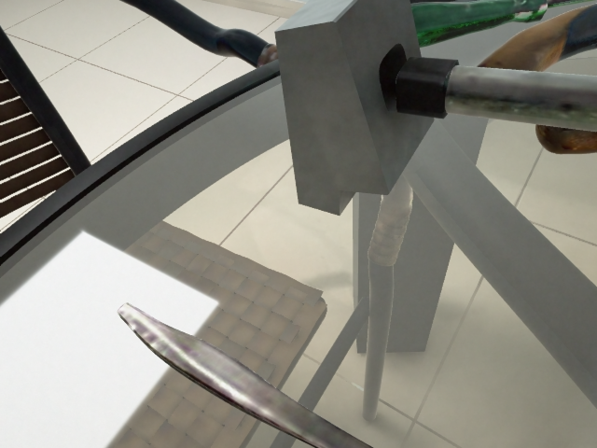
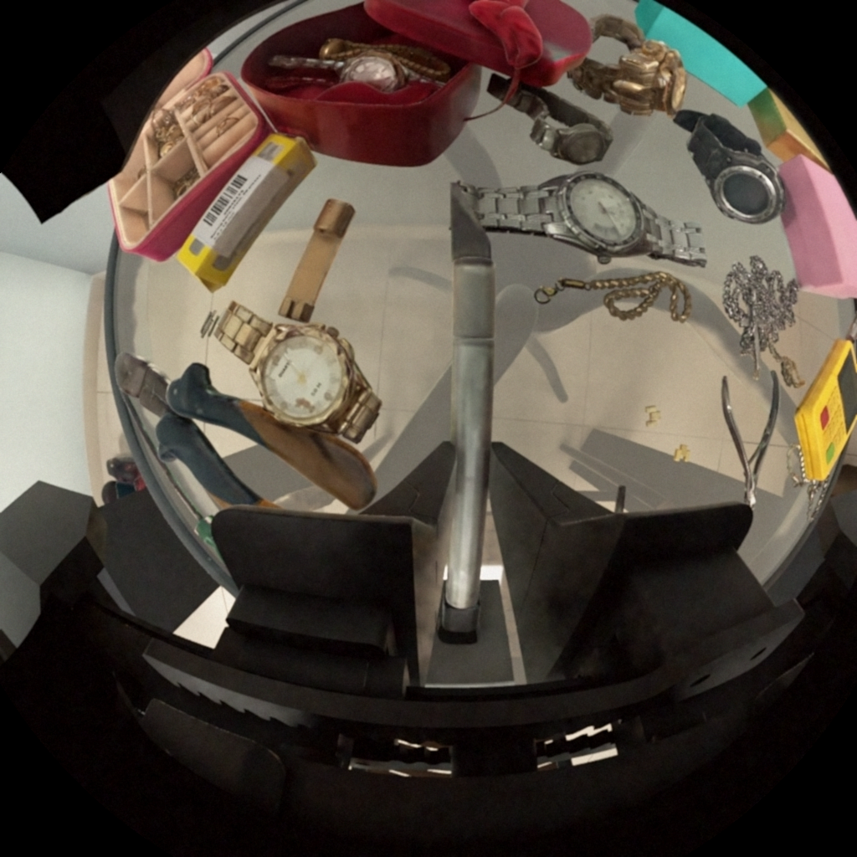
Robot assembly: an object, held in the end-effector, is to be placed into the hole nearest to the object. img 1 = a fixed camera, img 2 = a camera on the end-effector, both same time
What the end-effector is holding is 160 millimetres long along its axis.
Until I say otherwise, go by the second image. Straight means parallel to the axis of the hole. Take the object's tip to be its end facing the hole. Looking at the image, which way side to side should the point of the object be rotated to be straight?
Left
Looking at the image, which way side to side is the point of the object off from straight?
Right
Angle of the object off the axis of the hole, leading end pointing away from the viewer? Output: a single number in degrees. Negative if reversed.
-10
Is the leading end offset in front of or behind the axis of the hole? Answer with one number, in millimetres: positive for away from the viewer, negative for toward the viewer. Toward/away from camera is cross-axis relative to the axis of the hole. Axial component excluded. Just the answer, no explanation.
+2
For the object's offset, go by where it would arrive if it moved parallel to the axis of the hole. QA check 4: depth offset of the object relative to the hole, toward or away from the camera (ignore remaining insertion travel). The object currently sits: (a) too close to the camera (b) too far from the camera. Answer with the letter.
b
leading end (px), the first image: [402, 84]
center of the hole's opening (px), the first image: [395, 78]
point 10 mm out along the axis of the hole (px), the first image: [428, 75]
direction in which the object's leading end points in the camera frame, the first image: [-0.85, -0.24, 0.47]
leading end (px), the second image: [460, 621]
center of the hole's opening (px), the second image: [459, 627]
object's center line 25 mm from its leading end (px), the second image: [463, 577]
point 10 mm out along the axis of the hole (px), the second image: [461, 615]
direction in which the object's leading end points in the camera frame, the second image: [0.00, 0.97, 0.25]
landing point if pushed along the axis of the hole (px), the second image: [459, 623]
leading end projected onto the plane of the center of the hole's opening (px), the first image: [396, 85]
